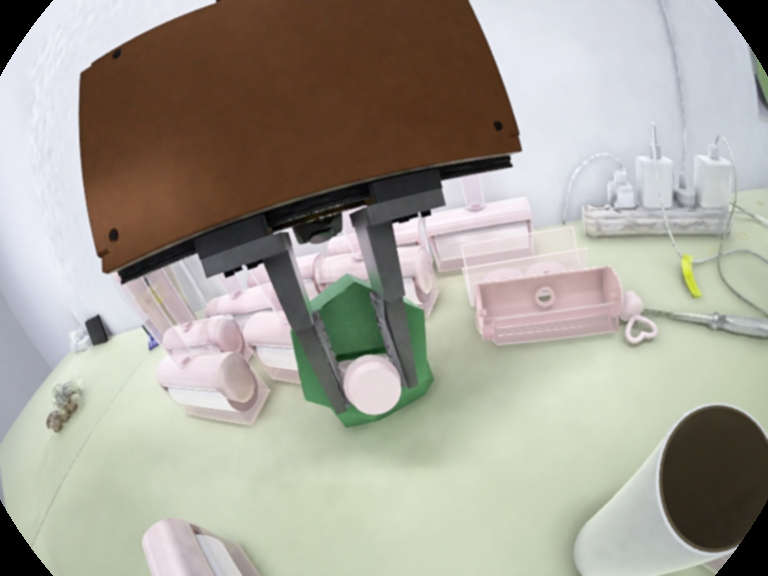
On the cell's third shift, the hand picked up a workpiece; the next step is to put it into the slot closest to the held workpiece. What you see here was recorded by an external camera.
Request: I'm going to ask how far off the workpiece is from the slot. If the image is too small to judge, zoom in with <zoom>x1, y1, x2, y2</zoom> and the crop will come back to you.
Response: <zoom>290, 300, 430, 440</zoom>
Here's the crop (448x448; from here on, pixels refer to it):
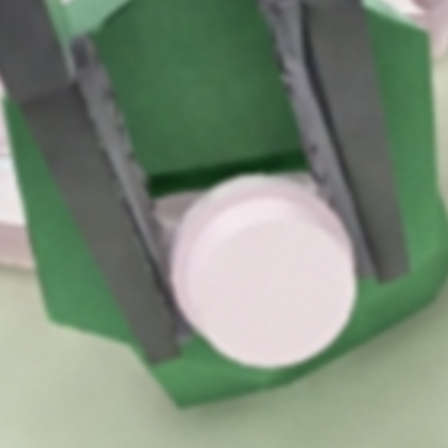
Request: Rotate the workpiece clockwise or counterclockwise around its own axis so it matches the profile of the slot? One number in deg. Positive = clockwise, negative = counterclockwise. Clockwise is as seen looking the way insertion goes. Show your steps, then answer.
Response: Across its leading end, its midline runs from (149, 207) to (303, 177)
Matched to the slot, that would run from (148, 206) to (304, 179)
So it's rolled about 1° counterclockwise
=> 1
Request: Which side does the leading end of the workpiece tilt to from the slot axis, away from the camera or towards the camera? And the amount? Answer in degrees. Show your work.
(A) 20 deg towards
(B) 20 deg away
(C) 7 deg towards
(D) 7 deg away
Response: Leading end at (227, 193)
30 mm back along its center line: (261, 265)
If it were straight, that would be at (267, 289)
The difference has a component of 23.1 px towards the camera
At about 6.88 px/mm, that's 23.1 / 6.88 = 3.4 mm
Its rear end leans asin(3.4 / 30) = 7° that way, so its leading end points away from the camera
=> D
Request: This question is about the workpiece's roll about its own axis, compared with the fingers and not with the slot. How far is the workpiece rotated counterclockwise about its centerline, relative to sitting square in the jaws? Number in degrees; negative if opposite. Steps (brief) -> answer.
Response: Across its leading end, its midline runs from (149, 207) to (303, 177)
Square in the fingers, that would run from (152, 218) to (301, 167)
So it's rolled about 9° clockwise
=> -9
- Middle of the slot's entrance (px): (236, 184)
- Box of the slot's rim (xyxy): [126, 146, 342, 222]
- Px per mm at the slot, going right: 6.6
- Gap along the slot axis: 0.6 mm
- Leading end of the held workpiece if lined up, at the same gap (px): (236, 186)
